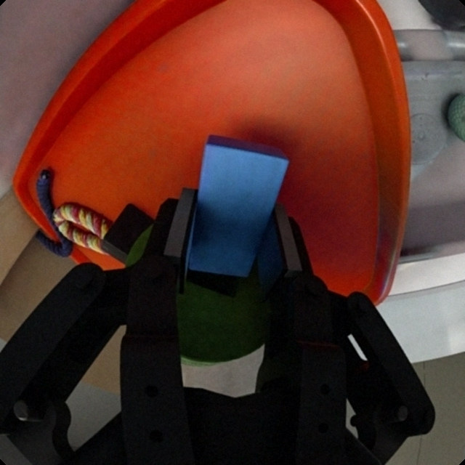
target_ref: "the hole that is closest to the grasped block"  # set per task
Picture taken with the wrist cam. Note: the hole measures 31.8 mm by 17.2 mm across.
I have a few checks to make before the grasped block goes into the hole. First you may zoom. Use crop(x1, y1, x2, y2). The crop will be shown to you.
crop(90, 90, 330, 330)
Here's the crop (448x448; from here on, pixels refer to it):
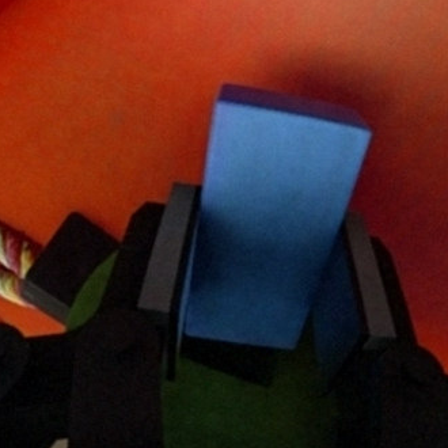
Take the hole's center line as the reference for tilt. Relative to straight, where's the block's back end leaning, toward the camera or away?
It's leaning away from the camera.
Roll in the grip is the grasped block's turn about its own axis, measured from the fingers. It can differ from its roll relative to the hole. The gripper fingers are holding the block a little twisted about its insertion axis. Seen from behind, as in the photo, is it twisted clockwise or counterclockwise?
Clockwise
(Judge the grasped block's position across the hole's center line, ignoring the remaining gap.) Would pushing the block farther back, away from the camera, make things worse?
Yes
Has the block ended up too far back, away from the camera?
Yes
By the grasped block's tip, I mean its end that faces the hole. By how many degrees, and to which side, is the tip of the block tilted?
9° to the right
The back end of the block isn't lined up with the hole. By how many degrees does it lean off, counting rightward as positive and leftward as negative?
-9°
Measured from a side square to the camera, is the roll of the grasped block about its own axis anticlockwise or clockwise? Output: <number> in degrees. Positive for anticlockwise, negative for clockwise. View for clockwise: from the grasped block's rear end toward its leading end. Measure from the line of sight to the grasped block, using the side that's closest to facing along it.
7
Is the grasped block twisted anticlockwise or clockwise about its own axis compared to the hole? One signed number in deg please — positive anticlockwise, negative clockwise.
11
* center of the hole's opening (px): (226,344)
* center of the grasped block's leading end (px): (240,324)
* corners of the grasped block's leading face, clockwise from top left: (190,298), (291,313), (294,352), (183,336)
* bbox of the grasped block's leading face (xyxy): [183, 298, 294, 352]
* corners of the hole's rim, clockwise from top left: (185,302), (283,339), (270,389), (163,349)
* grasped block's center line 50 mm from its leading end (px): (280,152)
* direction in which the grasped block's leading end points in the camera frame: [-0.20, 0.78, 0.59]
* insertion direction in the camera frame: [-0.27, 0.59, 0.76]
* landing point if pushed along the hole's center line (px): (233,340)
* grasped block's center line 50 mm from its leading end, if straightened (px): (303,191)
